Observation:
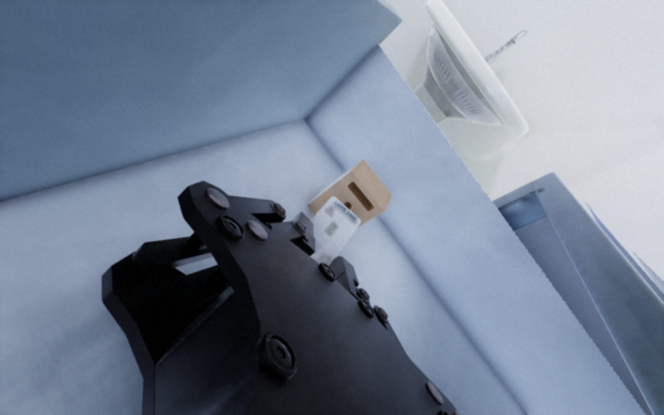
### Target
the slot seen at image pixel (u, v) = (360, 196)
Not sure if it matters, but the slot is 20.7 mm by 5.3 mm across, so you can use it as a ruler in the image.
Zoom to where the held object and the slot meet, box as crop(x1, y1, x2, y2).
crop(290, 170, 400, 280)
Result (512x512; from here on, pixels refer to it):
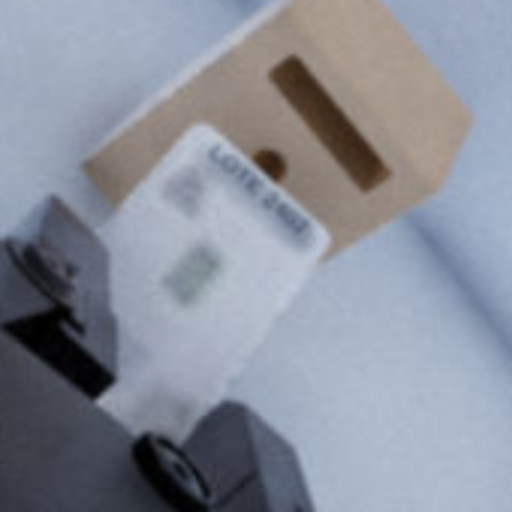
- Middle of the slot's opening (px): [329, 124]
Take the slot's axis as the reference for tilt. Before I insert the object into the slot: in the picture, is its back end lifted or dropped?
Dropped
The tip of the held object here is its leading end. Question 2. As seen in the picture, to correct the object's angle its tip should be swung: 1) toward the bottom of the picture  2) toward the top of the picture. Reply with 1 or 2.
1
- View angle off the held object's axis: 55°
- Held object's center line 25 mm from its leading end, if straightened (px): [179, 298]
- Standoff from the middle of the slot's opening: 28.1 mm
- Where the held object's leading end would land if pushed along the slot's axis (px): [331, 87]
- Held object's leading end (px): [261, 184]
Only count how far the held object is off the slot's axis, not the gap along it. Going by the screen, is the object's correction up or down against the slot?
The correction is down on the screen.
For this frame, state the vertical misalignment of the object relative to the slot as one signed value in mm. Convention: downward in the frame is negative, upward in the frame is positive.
+5.2 mm
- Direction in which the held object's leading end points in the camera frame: [0.55, -0.64, 0.55]
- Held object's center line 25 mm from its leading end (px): [133, 341]
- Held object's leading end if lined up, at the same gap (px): [261, 224]
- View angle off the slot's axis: 29°
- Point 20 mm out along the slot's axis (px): [282, 192]
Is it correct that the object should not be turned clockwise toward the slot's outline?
No
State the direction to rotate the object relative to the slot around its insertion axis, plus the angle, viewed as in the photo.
clockwise, 10°
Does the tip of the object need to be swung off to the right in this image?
No.
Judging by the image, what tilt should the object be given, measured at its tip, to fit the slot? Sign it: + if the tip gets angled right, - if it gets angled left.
-13°
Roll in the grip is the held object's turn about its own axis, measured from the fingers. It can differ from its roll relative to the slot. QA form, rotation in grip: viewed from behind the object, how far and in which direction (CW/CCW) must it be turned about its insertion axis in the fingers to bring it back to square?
11° CW
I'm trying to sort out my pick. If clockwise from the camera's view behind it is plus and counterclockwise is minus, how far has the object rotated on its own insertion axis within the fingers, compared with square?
-11°
